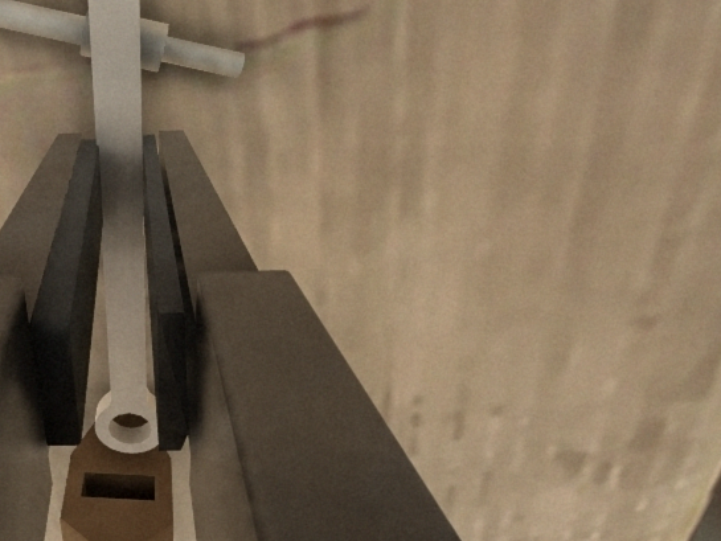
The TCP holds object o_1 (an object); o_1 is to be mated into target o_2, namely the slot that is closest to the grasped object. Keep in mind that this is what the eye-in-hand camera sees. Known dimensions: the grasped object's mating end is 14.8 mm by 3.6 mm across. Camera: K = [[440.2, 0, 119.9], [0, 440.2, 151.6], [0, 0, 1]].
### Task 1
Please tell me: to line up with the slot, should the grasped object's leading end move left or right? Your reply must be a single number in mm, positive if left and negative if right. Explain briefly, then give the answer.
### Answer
Leading end at (131, 444), slot at (118, 486)
Gap along the axis ≈ 10.9 mm
Pushed straight in, it lands at (132, 476)
Its miss has a component of 14.4 px right
Scale that way ≈ 4.41 px/mm
Offset = 14.4 / 4.41 = 3.3 mm
Final answer: 3.3

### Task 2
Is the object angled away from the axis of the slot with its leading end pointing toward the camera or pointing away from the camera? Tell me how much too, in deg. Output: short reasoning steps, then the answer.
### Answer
If it were straight, the object would be seen about 34° from end-on
It's seen about 35° from end-on
Its back end leans 35 - 34 = 1° away from the camera, so its leading end points toward the camera
Final answer: toward, 1 degree

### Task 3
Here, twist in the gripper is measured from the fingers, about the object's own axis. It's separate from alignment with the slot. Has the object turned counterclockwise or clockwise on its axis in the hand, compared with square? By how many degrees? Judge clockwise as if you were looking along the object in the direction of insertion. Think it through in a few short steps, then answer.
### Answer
Across its leading end, its midline runs from (111, 444) to (151, 445)
Square in the fingers, that would run from (111, 445) to (151, 444)
So it's rolled about 2° clockwise
Final answer: clockwise, 2 degrees

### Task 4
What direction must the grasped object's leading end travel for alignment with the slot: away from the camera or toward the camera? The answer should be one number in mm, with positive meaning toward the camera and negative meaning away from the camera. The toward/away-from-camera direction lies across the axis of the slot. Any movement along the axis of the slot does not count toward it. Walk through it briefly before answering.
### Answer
Leading end at (131, 444), slot at (118, 486)
Gap along the axis ≈ 10.9 mm
Pushed straight in, it lands at (132, 476)
Its miss has a component of 8.6 px away from the camera
Scale that way ≈ 4.74 px/mm
Offset = 8.6 / 4.74 = 1.8 mm
Final answer: 1.8

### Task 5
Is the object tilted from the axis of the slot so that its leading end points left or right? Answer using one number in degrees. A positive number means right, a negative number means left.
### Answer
0

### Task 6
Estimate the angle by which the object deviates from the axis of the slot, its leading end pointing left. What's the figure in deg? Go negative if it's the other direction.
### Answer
0

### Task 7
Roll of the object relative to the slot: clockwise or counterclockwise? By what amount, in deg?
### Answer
counterclockwise, 1 degree

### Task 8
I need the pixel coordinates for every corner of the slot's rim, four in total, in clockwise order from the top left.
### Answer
(84, 472), (154, 475), (154, 500), (80, 496)

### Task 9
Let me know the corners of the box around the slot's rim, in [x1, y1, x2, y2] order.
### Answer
[80, 472, 154, 500]

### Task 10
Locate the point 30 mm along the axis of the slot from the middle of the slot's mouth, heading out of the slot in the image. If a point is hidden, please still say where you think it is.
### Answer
(112, 390)

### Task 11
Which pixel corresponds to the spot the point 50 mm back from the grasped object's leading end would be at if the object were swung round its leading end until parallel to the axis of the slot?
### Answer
(124, 255)
